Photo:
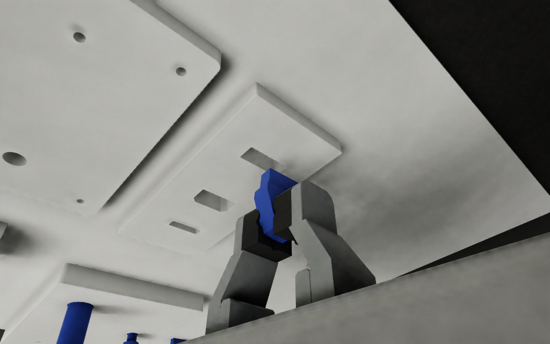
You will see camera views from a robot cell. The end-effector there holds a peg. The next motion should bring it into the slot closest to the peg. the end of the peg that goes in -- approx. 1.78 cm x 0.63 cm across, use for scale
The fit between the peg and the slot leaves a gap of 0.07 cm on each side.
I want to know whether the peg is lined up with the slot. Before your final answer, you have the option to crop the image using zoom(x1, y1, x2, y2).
zoom(210, 120, 330, 240)
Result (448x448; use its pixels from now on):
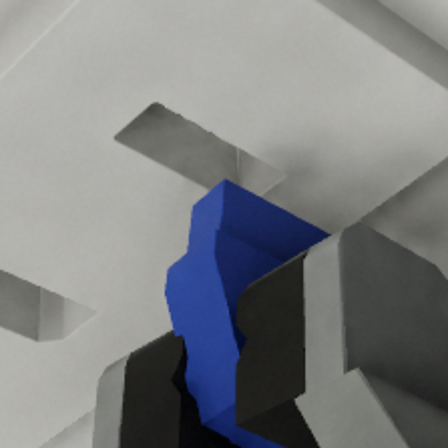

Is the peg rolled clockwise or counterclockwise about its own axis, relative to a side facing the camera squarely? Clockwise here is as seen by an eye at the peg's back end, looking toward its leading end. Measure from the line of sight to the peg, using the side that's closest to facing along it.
Clockwise

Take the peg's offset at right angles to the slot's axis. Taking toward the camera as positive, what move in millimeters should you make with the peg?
1.0 mm

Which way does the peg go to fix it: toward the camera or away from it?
Toward the camera, 1.0 mm.

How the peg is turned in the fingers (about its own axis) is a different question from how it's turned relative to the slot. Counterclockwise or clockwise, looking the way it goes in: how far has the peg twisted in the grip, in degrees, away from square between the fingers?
counterclockwise, 6 degrees

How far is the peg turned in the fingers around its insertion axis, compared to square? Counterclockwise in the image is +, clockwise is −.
6°

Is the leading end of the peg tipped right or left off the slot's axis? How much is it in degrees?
Right, 8 degrees

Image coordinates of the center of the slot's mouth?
(201, 158)

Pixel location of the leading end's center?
(272, 225)

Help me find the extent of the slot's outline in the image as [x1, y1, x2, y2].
[111, 101, 287, 208]

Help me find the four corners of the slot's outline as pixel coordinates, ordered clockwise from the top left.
(111, 139), (154, 101), (287, 175), (244, 208)

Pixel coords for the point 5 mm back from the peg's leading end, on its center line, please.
(269, 260)

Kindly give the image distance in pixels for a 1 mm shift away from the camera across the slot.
5.7

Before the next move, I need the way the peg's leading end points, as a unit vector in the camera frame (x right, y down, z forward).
[0.06, -0.76, 0.65]

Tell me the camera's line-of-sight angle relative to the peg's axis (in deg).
51 degrees

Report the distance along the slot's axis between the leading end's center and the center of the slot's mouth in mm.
10.6 mm

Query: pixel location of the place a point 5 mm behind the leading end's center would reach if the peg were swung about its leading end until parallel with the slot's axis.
(276, 260)

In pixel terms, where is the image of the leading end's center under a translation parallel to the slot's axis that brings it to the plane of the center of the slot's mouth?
(263, 157)
